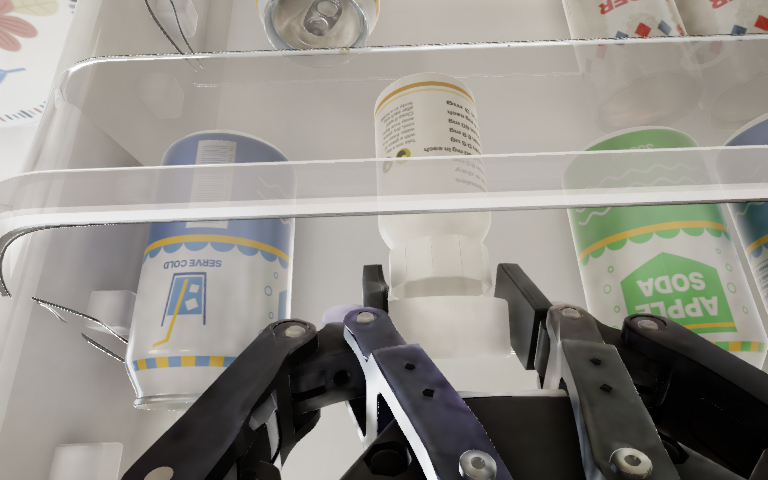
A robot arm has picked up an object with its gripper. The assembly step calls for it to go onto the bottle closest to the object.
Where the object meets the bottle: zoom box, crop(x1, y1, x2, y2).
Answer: crop(360, 180, 580, 400)
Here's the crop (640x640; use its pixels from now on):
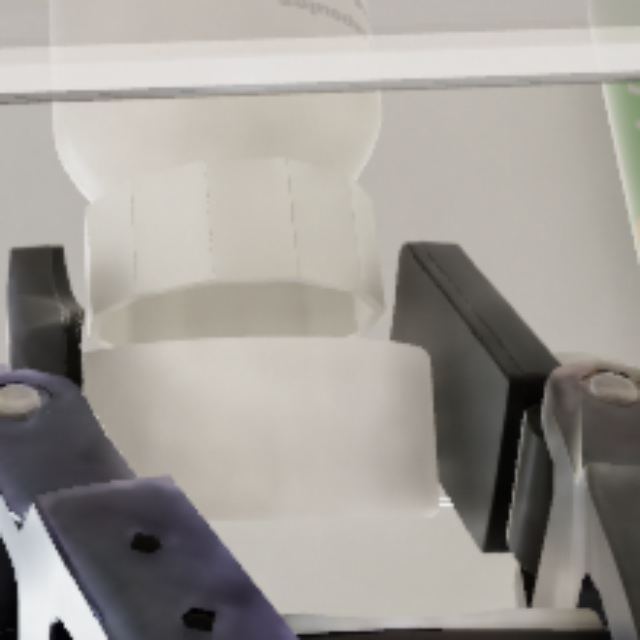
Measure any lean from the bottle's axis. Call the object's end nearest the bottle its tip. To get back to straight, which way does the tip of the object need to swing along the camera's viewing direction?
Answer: Away from the camera
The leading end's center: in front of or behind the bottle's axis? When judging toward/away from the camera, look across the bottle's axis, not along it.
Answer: in front
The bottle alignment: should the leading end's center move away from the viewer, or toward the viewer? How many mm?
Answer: away, 9.3 mm
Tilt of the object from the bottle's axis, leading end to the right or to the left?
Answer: right
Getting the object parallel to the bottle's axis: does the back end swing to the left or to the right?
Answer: right
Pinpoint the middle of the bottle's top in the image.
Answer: [233, 326]
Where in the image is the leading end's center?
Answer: [239, 360]
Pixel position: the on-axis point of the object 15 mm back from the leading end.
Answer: [245, 488]
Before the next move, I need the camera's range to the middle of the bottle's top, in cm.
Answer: 17.5 cm
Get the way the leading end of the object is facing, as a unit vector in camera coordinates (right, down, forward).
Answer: [-0.02, -0.97, 0.25]
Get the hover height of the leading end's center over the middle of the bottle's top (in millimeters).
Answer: 7.0 mm
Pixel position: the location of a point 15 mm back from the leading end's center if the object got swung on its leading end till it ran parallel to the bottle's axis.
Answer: [249, 487]
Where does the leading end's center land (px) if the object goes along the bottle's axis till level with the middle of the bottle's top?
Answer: [235, 304]
